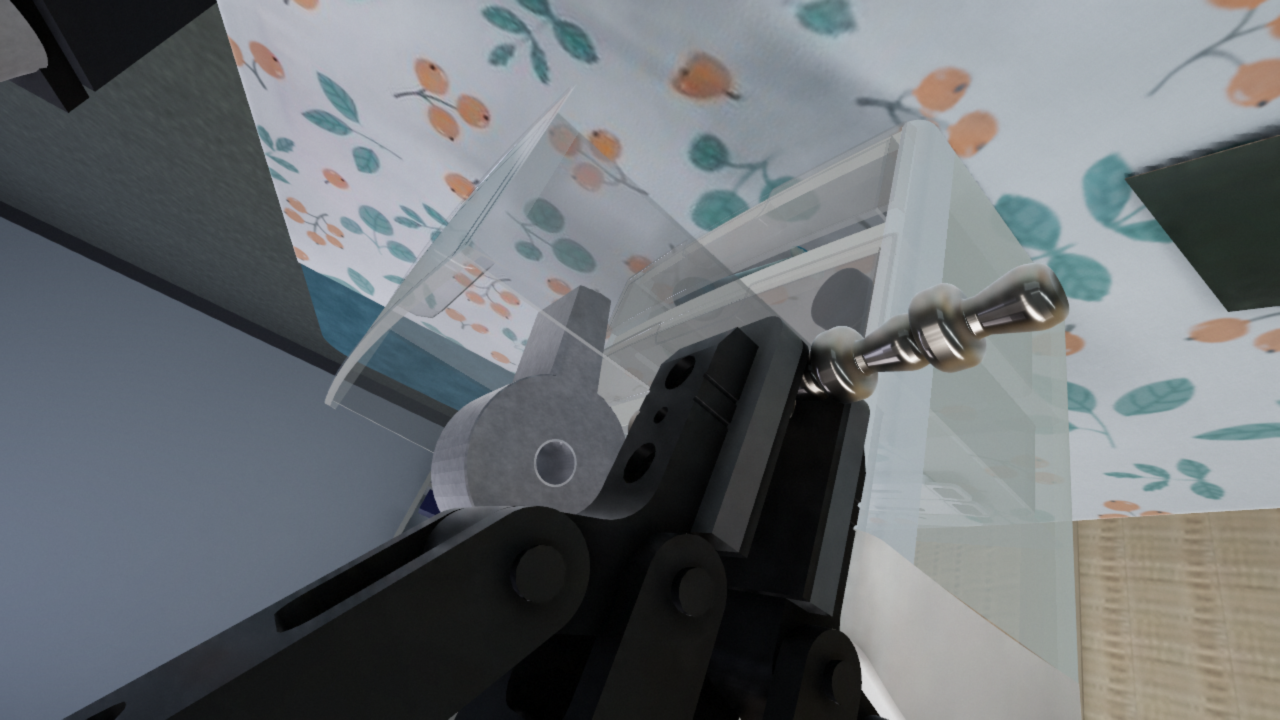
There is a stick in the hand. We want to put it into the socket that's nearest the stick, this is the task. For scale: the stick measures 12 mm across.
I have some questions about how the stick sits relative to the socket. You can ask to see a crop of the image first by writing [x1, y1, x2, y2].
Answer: [490, 330, 720, 560]
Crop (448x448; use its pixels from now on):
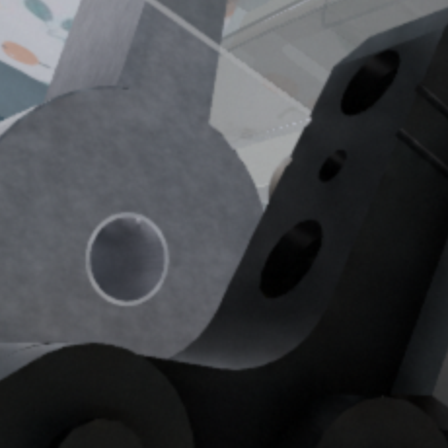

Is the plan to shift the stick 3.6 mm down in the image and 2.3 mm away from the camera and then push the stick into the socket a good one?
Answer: Not yet. Swing the stick's rear end 7° down in the image and 4° towards the camera, pivoting on its leading end. Then make that move, and slide it straight in.

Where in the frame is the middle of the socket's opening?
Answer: (128, 258)

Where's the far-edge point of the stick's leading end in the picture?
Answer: (341, 200)

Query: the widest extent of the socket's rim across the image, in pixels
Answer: 84

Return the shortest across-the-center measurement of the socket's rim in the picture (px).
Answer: 74

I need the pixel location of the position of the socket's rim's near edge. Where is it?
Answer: (89, 264)

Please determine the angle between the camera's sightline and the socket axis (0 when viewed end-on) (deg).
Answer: 27

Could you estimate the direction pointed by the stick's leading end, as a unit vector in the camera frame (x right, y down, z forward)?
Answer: [-0.62, 0.32, 0.72]

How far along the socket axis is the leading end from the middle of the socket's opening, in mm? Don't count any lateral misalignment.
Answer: 49.8 mm

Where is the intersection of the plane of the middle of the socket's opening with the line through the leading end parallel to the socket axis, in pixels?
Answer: (111, 237)

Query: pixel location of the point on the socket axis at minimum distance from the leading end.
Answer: (324, 233)

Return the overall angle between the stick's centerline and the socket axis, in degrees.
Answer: 8
